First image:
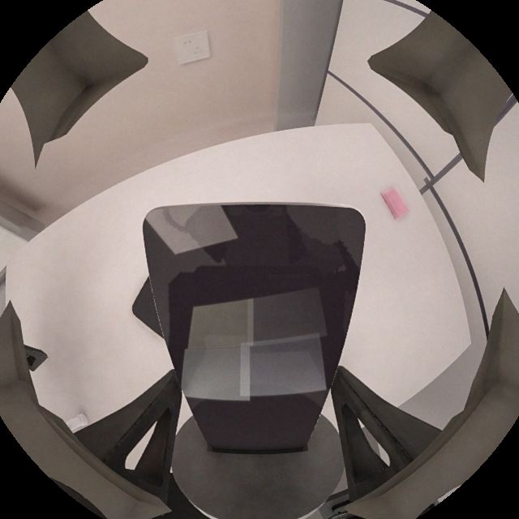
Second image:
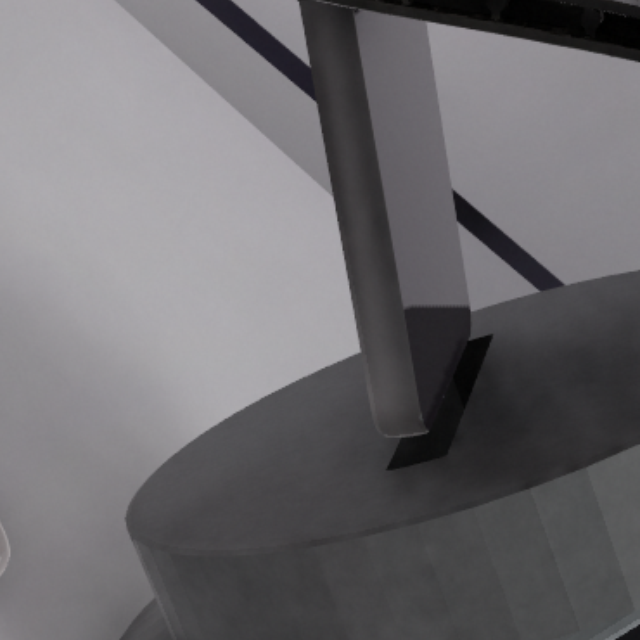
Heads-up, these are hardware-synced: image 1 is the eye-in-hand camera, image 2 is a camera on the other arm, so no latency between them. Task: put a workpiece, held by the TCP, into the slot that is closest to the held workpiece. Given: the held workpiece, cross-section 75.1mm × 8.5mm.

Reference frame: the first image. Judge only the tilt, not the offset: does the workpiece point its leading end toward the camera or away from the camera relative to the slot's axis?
Away
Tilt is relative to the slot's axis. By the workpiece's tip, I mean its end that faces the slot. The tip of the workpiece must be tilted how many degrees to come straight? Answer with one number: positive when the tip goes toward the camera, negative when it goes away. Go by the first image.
+10°
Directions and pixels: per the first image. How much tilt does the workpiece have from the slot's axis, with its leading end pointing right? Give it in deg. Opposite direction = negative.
0
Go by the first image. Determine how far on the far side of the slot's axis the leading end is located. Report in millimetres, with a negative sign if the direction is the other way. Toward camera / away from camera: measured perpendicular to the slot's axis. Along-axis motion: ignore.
1.9
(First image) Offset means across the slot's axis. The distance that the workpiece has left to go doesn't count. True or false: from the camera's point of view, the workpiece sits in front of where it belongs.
False
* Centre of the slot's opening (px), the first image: (257, 448)
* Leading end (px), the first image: (257, 445)
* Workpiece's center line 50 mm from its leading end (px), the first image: (256, 417)
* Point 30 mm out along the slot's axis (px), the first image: (256, 428)
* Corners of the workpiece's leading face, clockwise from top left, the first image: (213, 438), (301, 438), (303, 447), (211, 447)
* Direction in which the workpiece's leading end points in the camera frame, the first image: [0.00, 0.95, 0.31]
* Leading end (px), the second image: (430, 384)
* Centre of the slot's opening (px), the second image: (445, 395)
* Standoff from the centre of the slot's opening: 3.0 mm
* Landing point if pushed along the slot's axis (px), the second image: (435, 398)
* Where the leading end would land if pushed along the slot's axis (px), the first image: (257, 447)
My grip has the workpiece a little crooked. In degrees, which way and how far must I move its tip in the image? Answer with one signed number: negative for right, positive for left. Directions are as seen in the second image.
-10°
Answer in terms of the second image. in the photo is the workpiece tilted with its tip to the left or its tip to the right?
left
